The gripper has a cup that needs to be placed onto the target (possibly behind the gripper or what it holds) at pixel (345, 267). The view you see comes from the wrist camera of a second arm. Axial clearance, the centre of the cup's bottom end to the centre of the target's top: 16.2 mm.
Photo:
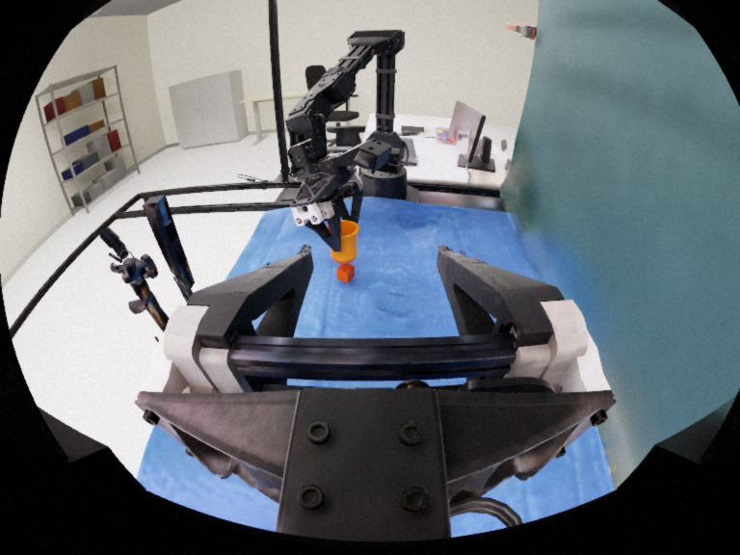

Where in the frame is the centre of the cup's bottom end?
(344, 258)

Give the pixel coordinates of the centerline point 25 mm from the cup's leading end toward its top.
(343, 246)

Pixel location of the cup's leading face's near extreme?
(344, 264)

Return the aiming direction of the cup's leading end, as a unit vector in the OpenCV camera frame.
[0.01, 0.77, 0.64]

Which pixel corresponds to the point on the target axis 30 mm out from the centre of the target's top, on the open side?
(344, 254)

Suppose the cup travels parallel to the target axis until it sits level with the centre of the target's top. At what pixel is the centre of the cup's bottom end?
(344, 264)

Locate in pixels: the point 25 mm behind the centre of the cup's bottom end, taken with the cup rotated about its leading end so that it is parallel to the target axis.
(343, 246)

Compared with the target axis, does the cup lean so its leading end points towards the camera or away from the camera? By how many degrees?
1° towards

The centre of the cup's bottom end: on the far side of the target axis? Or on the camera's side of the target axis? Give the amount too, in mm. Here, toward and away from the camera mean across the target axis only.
Hard to tell from this view: probably between 2 mm to the camera's side and 11 mm to the far side. A closer look or another angle would help.
